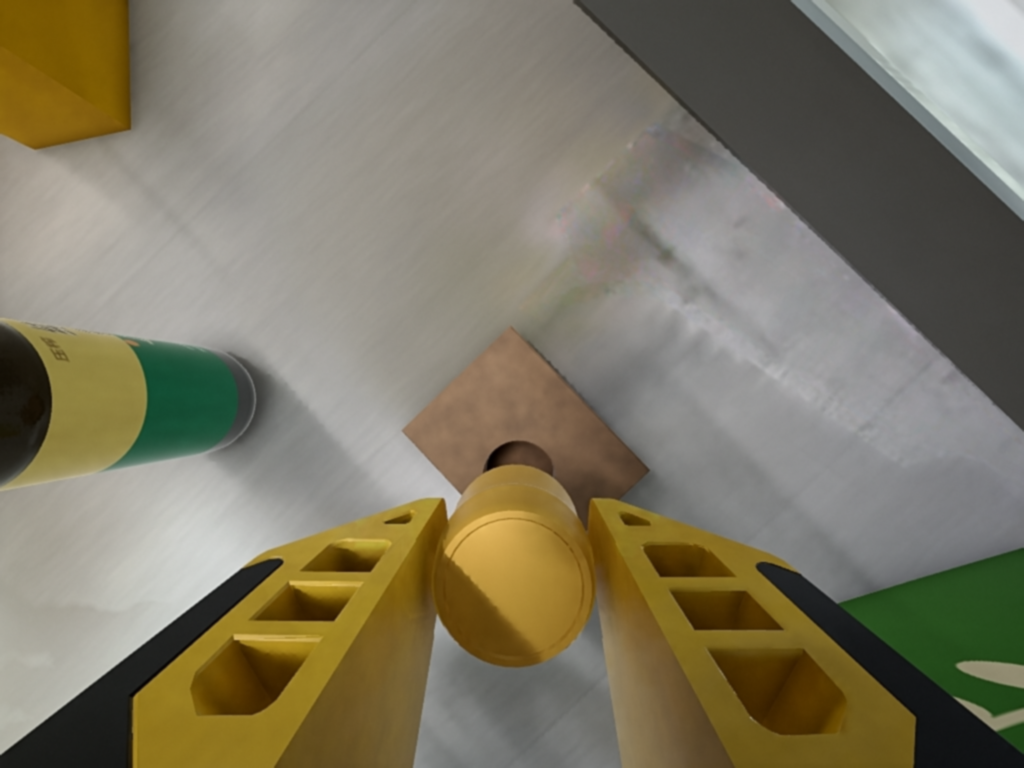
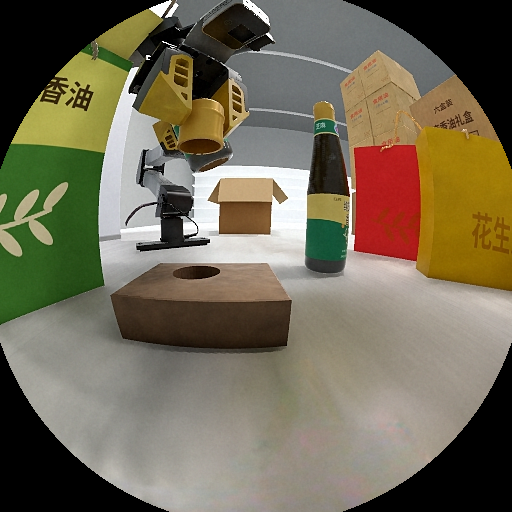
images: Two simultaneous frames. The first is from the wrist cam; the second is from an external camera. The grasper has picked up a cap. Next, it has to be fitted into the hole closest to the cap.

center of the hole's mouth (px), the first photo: [518, 477]
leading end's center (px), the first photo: [515, 525]
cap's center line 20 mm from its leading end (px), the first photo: [514, 557]
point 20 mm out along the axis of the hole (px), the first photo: [517, 486]
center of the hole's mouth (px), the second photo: [196, 271]
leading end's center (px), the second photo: [200, 146]
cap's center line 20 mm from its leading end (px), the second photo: [201, 123]
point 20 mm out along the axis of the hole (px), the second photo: [194, 245]
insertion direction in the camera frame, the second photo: [-0.02, 0.98, 0.20]
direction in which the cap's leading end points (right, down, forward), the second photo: [0.01, 0.98, 0.20]
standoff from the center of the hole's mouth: 9.22 cm
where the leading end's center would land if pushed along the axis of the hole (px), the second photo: [199, 273]
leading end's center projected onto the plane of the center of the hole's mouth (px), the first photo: [521, 464]
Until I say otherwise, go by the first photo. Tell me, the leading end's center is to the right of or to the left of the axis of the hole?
right
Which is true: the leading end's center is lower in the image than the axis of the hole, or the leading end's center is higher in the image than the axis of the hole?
higher
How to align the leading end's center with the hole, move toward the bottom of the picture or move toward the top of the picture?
down
